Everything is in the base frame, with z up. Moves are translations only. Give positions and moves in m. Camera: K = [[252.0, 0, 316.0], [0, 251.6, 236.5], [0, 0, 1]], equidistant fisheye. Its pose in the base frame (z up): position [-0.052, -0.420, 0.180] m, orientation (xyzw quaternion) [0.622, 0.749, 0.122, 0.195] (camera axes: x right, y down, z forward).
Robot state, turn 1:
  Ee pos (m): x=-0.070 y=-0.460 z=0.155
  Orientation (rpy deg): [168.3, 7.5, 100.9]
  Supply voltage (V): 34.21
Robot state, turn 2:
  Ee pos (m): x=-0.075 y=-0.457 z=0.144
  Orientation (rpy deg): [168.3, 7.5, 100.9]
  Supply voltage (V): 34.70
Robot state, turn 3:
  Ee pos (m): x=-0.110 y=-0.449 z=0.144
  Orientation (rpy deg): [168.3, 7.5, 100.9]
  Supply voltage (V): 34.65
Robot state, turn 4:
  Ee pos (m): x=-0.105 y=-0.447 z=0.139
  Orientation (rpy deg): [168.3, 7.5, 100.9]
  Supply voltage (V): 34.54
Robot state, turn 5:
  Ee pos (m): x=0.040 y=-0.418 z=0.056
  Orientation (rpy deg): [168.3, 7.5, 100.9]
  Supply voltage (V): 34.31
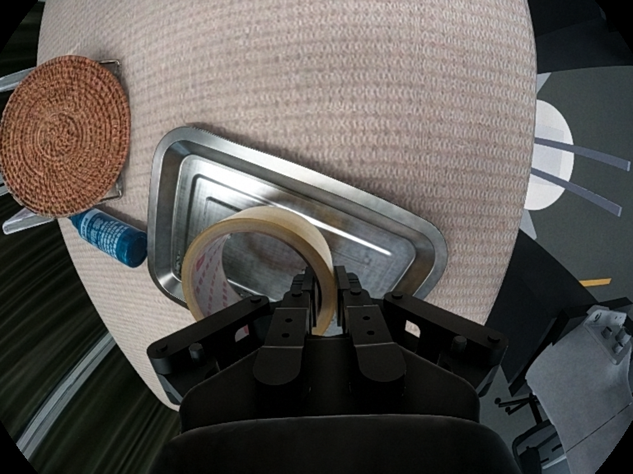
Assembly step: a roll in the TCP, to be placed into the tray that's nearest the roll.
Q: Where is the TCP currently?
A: x=0.040 y=-0.418 z=0.056
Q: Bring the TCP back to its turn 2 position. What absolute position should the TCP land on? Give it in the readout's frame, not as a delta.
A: x=-0.075 y=-0.457 z=0.144
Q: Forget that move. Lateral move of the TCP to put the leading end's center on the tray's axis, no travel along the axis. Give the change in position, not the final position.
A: x=0.017 y=-0.005 z=0.000
